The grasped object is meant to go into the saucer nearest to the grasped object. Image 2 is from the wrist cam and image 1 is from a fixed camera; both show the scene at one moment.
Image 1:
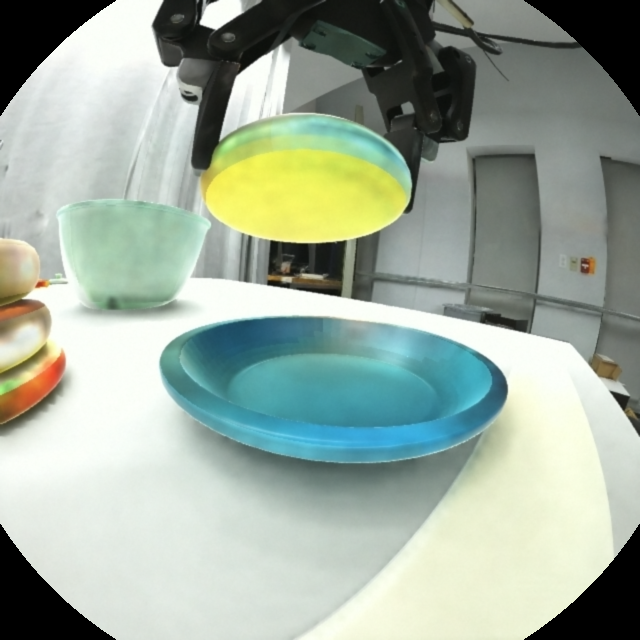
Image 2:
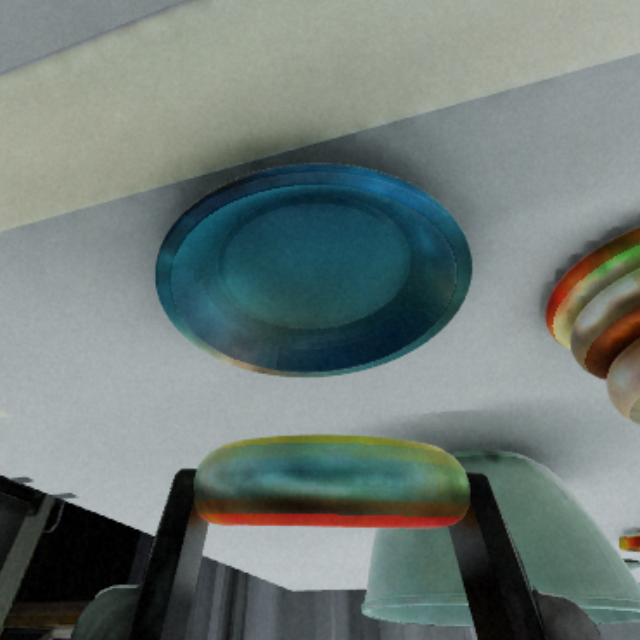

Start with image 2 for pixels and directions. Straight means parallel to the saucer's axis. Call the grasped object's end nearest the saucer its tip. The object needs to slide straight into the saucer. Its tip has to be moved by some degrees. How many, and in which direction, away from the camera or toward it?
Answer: 14 degrees, away from the camera.
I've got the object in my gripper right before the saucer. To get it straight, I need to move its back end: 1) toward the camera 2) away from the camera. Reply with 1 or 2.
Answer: 1
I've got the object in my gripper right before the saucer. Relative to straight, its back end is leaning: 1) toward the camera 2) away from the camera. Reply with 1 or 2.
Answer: 2
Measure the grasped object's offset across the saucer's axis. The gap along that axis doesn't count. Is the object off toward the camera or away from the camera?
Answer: away from the camera
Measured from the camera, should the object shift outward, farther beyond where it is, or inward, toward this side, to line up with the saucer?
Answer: Inward
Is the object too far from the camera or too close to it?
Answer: Too far from the camera, by 22 mm.
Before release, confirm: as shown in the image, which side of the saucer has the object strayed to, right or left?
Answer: Right
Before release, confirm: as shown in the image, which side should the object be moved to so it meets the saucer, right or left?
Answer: Left
